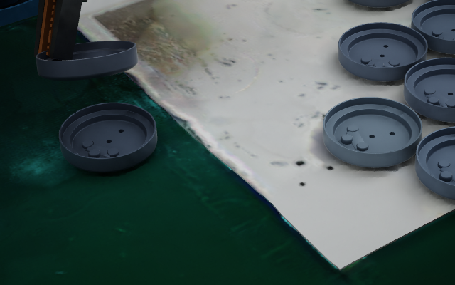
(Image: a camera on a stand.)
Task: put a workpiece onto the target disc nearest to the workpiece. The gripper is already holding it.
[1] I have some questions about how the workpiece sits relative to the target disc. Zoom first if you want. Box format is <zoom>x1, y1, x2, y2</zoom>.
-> <zoom>0, 0, 220, 220</zoom>
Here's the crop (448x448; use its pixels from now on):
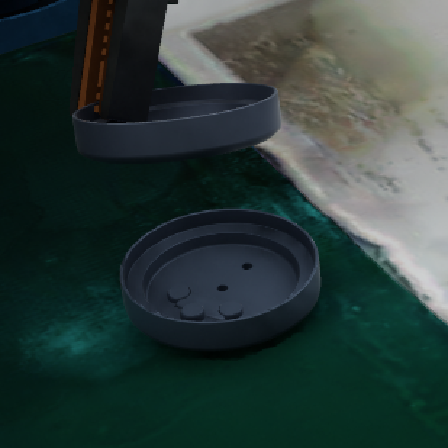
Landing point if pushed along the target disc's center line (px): (195, 254)

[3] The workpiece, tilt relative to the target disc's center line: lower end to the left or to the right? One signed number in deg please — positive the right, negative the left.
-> 0
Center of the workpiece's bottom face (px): (181, 143)

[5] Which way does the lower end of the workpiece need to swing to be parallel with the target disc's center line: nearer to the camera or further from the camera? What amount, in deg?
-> Further, 21 deg
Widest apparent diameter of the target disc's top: 200 px
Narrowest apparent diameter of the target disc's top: 114 px
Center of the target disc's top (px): (219, 263)
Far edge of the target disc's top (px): (211, 208)

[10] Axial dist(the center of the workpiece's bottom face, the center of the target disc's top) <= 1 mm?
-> No
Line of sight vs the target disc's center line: 55 deg
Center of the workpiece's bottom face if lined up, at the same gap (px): (205, 152)

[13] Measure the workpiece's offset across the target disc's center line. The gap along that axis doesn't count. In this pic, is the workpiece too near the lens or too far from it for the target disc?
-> Too far
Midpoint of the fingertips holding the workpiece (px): (107, 117)
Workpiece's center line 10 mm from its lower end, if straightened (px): (177, 116)
